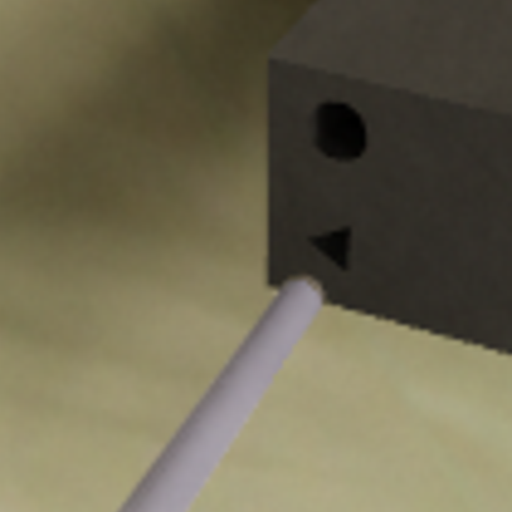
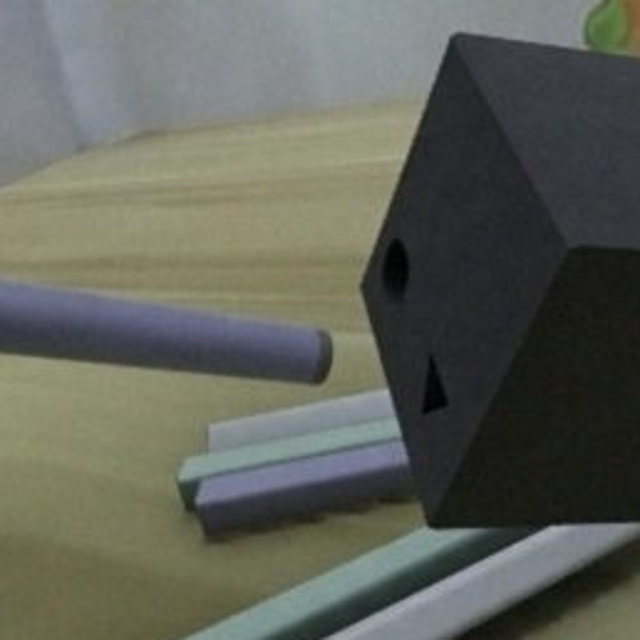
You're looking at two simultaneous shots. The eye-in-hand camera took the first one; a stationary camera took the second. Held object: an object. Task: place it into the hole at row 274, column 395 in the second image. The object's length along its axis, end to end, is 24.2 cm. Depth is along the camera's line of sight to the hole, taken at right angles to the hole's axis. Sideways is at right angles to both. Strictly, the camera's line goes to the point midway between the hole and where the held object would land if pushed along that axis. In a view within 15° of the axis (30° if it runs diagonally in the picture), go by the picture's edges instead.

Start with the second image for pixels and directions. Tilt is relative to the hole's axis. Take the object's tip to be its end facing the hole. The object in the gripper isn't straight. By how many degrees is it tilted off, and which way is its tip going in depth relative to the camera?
3°, tip away from the camera
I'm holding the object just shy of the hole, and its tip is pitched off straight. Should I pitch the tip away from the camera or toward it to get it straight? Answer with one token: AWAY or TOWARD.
TOWARD
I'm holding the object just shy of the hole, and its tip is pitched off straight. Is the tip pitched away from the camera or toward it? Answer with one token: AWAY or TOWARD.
AWAY
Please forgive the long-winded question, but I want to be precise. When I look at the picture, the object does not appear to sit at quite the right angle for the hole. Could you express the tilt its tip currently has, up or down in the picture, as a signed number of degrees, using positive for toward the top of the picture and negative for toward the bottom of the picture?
-6°
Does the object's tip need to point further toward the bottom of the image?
No
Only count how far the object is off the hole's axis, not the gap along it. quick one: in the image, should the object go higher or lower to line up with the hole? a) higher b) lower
a
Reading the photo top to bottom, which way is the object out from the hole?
Toward the bottom
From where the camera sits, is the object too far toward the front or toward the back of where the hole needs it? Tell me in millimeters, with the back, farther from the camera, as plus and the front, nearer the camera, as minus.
-9 mm
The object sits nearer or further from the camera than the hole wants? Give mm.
Nearer, 9 mm.
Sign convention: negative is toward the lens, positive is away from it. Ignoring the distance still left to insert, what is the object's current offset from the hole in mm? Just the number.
-9
